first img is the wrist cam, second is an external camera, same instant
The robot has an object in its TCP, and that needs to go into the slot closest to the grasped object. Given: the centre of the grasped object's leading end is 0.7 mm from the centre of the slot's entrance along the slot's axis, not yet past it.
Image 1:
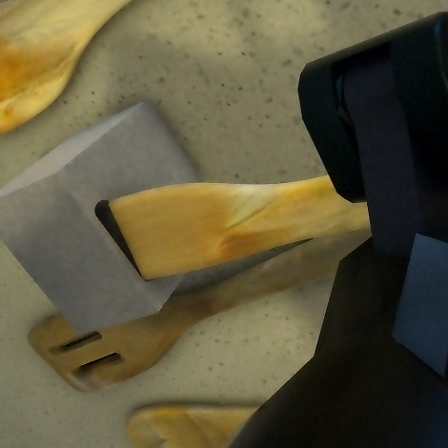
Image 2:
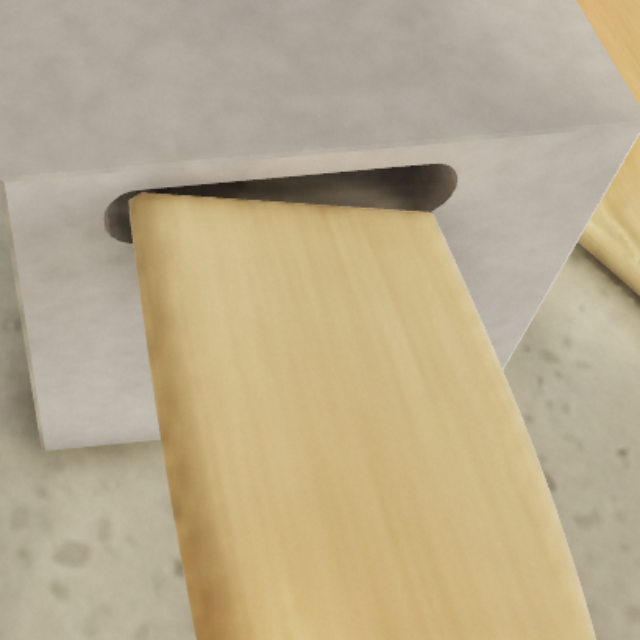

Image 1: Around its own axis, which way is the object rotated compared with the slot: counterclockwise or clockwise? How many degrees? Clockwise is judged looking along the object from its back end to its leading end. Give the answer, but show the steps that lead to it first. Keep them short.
Across its leading end, its midline runs from (109, 200) to (146, 279)
Matched to the slot, that would run from (102, 205) to (152, 273)
So it's rolled about 13° clockwise
So: clockwise, 13°
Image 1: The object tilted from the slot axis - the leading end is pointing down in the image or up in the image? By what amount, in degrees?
up, 3°
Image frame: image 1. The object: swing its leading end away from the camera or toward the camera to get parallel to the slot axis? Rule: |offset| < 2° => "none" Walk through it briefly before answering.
If it were straight, the object would be seen about 46° from end-on
It's seen about 38° from end-on
Its back end leans 46 - 38 = 8° toward the camera, so its leading end points away from the camera
So: toward
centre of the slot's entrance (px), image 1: (127, 241)
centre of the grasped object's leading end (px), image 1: (128, 240)
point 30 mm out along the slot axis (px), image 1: (180, 223)
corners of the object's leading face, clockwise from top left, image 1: (105, 203), (114, 198), (150, 276), (142, 282)
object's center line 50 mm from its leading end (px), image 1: (209, 219)
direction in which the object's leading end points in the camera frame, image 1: [-0.83, 0.22, 0.52]
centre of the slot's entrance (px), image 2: (280, 204)
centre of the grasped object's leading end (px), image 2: (283, 209)
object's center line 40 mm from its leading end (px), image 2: (390, 545)
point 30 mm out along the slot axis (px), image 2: (346, 456)
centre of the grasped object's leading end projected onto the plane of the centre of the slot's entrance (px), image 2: (282, 205)
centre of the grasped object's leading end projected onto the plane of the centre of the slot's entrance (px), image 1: (127, 240)
